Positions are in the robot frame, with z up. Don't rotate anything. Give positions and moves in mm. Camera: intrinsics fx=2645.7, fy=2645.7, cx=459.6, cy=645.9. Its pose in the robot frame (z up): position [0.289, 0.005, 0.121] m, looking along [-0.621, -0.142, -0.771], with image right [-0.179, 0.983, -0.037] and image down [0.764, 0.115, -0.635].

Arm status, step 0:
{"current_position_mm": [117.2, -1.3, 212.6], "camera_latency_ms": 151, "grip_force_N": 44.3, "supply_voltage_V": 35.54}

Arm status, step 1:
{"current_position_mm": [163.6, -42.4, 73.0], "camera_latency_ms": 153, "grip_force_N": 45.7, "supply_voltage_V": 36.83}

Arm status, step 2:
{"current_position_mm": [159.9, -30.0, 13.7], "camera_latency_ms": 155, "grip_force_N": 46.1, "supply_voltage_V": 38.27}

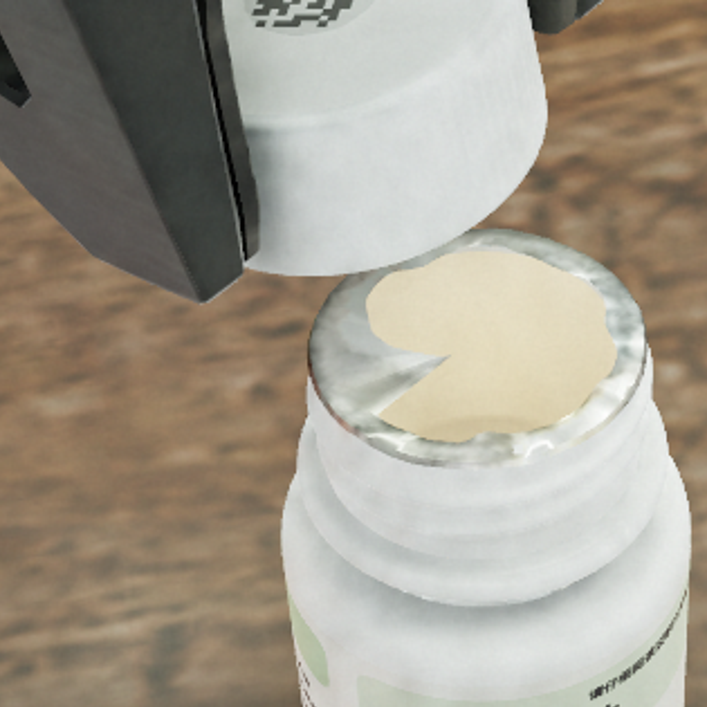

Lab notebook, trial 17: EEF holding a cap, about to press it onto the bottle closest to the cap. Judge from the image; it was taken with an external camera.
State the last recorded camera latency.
155 ms
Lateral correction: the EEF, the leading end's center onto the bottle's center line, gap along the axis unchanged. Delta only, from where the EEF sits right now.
[4.8, 8.8, 0.0]
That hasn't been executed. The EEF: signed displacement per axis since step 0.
[42.7, -28.7, -198.9]
